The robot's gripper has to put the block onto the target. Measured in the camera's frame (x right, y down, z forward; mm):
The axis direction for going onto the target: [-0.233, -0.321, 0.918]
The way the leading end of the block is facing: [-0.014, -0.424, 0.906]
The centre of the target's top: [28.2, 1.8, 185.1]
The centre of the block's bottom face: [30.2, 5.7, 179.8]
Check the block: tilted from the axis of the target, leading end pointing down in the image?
No
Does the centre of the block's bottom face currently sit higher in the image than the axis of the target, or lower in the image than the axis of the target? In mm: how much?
Lower, 2 mm
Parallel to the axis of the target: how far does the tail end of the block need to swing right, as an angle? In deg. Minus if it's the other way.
13
